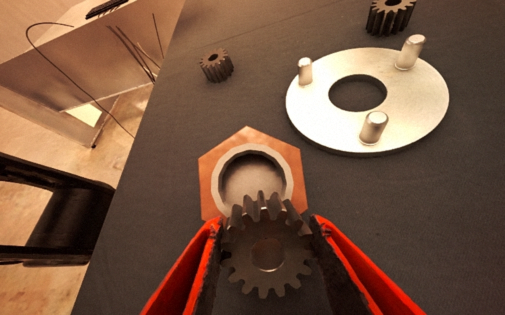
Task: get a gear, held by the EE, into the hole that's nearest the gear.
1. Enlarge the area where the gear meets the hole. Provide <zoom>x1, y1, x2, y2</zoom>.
<zoom>130, 55, 390, 315</zoom>
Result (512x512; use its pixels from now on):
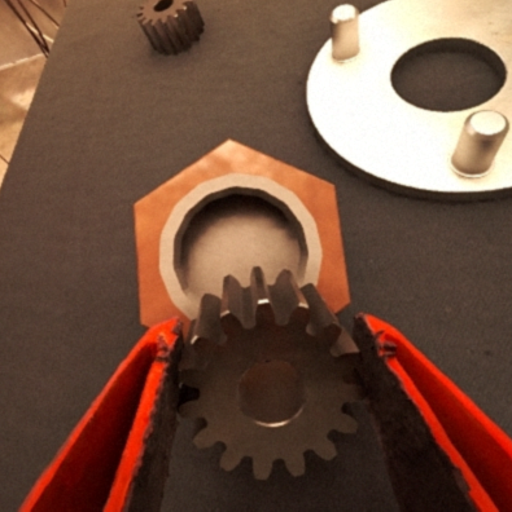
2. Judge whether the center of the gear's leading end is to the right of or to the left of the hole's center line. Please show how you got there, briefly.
Leading end at (263, 337), hole at (240, 253)
Gap along the axis ≈ 7.0 mm
Pushed straight in, it lands at (261, 331)
Its miss has a component of 20.7 px right
Scale that way ≈ 3.2 px/mm
Offset = 20.7 / 3.2 = 6.5 mm
=> Right
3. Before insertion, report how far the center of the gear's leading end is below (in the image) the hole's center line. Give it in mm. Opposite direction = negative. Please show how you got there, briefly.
Leading end at (263, 337), hole at (240, 253)
Gap along the axis ≈ 7.0 mm
Pushed straight in, it lands at (261, 331)
Its miss has a component of 78.9 px toward the bottom of the picture
Scale that way ≈ 3.28 px/mm
Offset = 78.9 / 3.28 = 24.1 mm
=> 24.1
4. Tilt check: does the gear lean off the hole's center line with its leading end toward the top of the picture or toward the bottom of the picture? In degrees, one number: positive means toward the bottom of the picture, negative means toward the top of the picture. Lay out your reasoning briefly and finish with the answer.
Leading end at (263, 337)
20 mm back along its center line: (269, 378)
If it were straight, that would be at (269, 357)
The difference has a component of 22.1 px toward the bottom of the picture
At about 4.49 px/mm, that's 22.1 / 4.49 = 4.9 mm
Its rear end leans asin(4.9 / 20) = 14° that way, so its leading end points toward the top of the picture
=> -14
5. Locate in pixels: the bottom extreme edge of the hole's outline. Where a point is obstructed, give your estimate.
(240, 323)
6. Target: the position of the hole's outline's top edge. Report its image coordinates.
(240, 186)
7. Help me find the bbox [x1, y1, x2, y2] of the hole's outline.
[173, 186, 308, 322]
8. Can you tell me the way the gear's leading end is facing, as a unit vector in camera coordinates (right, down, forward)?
[-0.02, -0.11, 0.99]
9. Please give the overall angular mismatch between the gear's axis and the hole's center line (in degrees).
14°
